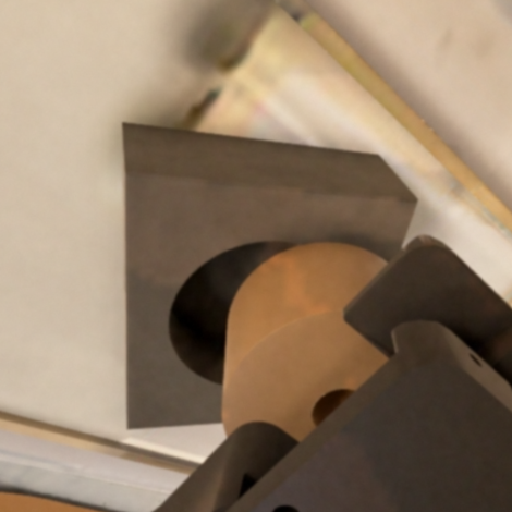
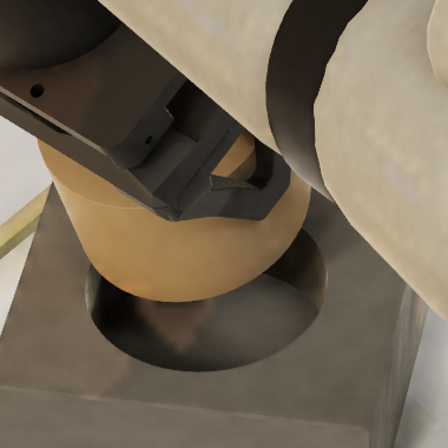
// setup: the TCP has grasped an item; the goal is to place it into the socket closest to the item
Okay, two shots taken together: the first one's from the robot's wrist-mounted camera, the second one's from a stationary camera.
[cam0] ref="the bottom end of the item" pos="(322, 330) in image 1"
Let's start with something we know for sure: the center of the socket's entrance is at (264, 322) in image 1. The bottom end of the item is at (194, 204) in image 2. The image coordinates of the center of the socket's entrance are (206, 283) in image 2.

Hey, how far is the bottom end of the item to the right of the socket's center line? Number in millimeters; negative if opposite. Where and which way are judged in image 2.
-1

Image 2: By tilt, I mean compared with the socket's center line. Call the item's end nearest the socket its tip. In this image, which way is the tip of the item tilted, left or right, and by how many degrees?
Right, 10.5 degrees

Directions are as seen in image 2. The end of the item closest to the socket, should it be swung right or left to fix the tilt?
It should be swung left.

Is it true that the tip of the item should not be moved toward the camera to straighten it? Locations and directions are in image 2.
No

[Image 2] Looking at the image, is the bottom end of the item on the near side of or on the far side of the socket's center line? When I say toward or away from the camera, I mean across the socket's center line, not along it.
Far side
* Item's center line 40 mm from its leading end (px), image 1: (337, 396)
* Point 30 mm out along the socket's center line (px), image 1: (282, 376)
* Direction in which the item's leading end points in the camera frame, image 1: [-0.13, -0.54, 0.83]
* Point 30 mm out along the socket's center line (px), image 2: (199, 208)
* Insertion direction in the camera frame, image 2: [0.05, 0.70, 0.71]
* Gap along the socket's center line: 13 mm
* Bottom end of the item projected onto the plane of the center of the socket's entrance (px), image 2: (197, 236)
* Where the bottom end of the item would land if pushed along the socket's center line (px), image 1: (313, 308)
